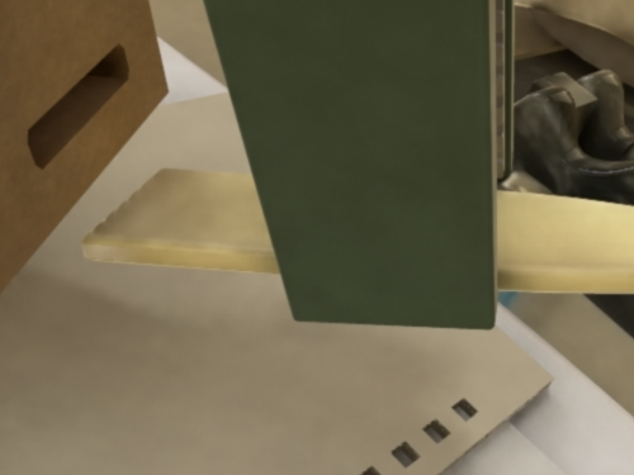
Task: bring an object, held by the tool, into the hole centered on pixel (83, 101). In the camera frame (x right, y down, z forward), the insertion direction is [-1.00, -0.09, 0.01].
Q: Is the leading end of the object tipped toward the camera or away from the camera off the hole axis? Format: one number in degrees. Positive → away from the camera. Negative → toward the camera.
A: +1.0

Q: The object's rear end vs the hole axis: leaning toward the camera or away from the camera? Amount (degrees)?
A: Toward, 1.0°

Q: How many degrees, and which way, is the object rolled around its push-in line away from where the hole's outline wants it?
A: 9.1° clockwise.

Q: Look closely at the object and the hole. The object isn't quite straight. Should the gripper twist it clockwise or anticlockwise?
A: anticlockwise

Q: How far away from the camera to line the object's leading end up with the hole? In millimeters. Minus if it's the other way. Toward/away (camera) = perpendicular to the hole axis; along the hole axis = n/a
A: -9.8

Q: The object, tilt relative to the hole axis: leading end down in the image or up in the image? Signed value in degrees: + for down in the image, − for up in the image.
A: +1.3

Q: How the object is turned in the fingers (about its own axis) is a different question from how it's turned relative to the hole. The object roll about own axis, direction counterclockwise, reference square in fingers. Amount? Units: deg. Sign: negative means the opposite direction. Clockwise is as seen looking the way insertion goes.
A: -9.6
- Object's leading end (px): (123, 210)
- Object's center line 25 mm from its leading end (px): (308, 223)
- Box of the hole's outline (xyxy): [23, 40, 131, 173]
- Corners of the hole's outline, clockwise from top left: (23, 133), (121, 40), (131, 76), (38, 173)
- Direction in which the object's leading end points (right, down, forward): [-1.00, -0.07, 0.03]
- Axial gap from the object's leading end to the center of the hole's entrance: 0.5 mm
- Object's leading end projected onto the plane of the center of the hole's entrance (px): (119, 210)
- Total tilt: 1.7°
